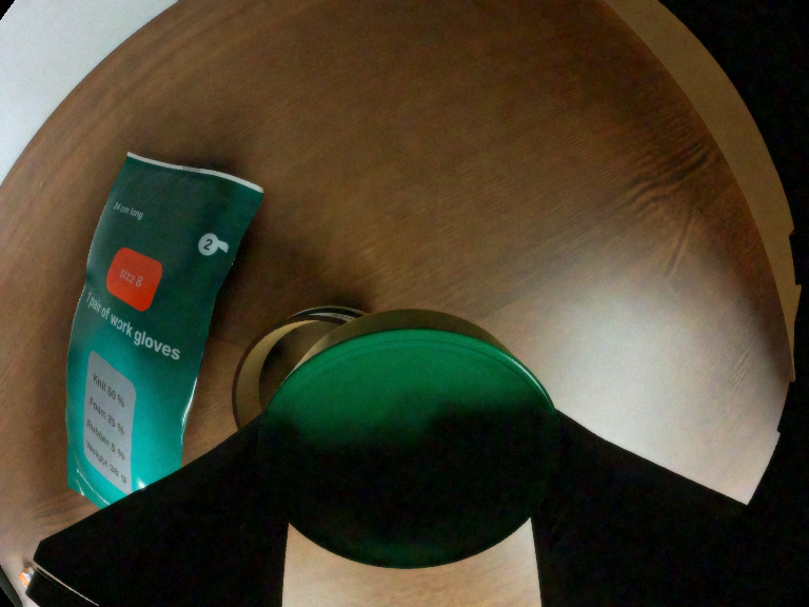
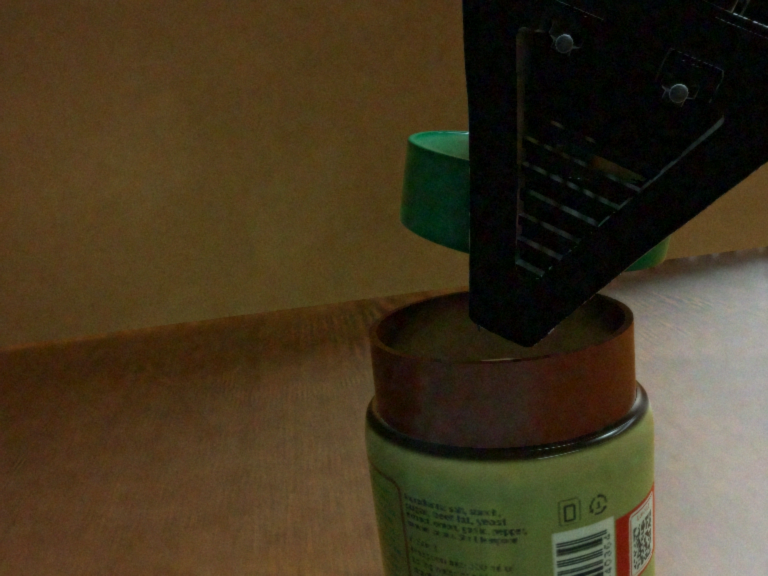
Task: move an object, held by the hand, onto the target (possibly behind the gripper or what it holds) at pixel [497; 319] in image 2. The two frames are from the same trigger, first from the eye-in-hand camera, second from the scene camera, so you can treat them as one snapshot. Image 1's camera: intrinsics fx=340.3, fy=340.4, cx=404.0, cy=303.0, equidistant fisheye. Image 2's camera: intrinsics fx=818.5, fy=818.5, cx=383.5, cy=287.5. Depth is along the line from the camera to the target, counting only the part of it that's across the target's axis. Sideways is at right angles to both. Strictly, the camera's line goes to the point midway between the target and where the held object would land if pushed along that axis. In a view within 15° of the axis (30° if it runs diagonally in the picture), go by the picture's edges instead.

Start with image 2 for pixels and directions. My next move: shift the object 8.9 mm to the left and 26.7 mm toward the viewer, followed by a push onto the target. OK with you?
Not yet. Swing the object's back end 13° to the left and 3° away from the viewer, pivoting on its leading end. Then make that move, and slide it straight on.
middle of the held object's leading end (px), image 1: [408, 432]
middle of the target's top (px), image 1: [316, 410]
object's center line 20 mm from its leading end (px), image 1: [411, 481]
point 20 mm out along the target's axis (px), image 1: [297, 430]
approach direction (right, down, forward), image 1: [0.00, 0.04, 1.00]
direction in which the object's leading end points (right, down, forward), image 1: [-0.02, -0.18, 0.98]
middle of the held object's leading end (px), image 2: [529, 232]
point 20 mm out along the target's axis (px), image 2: [491, 233]
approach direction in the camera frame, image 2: [0.10, 0.97, 0.23]
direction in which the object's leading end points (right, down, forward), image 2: [-0.11, 0.95, 0.31]
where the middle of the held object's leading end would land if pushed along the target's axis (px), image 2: [533, 287]
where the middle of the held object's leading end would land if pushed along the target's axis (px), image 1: [407, 417]
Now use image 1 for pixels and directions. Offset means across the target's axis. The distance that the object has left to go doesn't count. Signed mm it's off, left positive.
-26.4 mm
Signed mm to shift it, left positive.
26.4 mm
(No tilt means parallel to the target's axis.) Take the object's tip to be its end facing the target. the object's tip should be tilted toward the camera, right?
no
